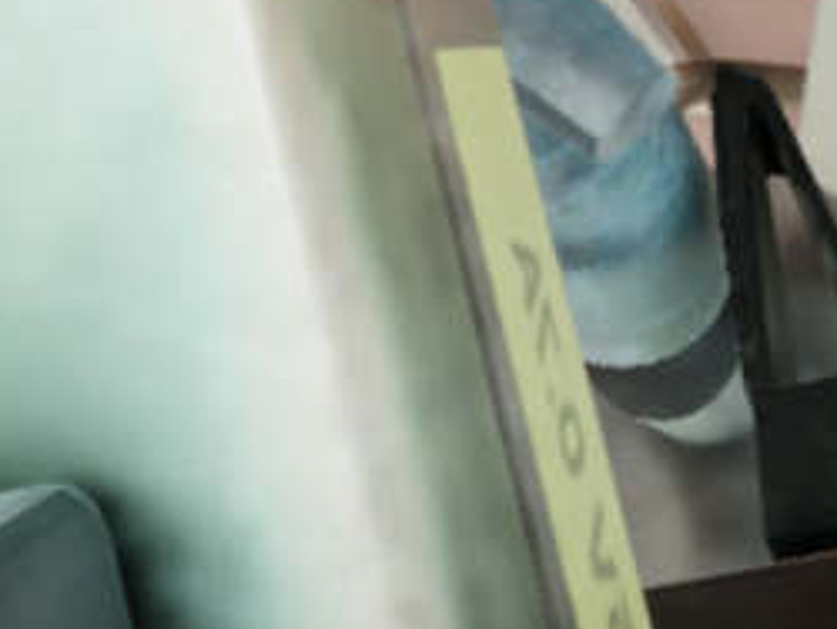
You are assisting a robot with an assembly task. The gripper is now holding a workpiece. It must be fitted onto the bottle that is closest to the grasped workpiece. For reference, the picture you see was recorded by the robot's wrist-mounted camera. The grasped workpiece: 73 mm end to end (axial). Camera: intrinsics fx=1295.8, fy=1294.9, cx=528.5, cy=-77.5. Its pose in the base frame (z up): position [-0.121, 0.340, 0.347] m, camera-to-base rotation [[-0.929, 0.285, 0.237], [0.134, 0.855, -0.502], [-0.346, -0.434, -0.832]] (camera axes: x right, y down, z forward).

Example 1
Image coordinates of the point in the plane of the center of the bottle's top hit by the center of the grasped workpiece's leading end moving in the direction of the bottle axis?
[656, 280]
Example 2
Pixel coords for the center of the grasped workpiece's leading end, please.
[630, 260]
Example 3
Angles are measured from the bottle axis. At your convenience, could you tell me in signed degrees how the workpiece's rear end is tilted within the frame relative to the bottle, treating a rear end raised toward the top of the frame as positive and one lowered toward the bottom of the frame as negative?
+14.0°
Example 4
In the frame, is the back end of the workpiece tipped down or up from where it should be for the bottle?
up
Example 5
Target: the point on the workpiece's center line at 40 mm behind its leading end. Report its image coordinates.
[529, 99]
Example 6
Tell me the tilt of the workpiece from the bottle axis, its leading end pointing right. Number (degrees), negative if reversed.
0.2
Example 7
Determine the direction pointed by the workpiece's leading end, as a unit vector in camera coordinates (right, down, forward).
[0.34, 0.64, 0.69]
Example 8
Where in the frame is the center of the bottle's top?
[658, 331]
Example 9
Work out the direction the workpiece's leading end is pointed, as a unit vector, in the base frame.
[0.03, 0.24, -0.97]
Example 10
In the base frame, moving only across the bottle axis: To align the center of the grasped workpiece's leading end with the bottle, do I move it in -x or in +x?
+x
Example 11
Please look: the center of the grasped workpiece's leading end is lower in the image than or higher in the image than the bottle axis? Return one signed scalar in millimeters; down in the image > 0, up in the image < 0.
-7.0
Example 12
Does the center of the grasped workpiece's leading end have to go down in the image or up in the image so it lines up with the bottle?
Down
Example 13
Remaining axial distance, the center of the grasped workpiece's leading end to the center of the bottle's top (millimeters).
12.9 mm
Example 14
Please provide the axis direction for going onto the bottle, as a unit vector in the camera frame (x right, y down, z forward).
[0.35, 0.43, 0.83]
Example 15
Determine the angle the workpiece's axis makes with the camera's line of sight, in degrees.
31.2°
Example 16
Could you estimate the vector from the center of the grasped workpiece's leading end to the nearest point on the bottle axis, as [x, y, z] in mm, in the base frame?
[1.0, 7.0, 0.0]
